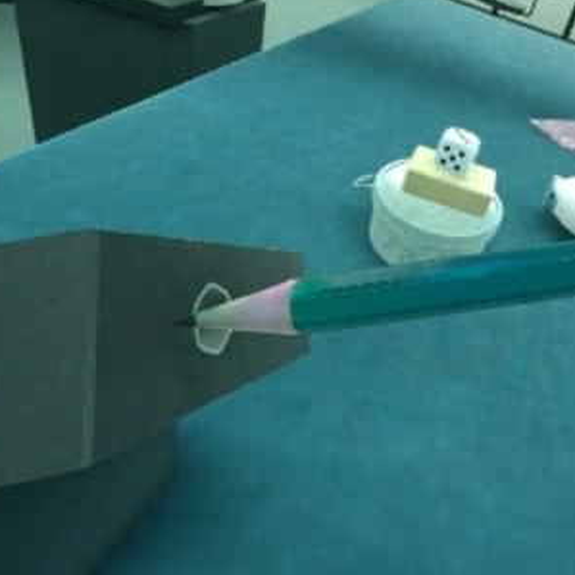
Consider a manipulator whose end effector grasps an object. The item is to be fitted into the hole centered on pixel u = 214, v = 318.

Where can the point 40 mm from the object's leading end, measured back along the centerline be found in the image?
(488, 280)
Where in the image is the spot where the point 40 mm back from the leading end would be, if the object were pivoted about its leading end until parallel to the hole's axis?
(485, 263)
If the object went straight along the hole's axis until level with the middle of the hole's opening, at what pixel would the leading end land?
(166, 324)
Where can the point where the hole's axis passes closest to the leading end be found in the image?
(222, 316)
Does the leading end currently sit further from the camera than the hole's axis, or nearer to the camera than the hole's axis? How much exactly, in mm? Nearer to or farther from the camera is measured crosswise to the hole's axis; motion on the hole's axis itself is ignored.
nearer, 10.7 mm
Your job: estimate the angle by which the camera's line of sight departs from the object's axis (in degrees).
56.9°
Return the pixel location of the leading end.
(175, 322)
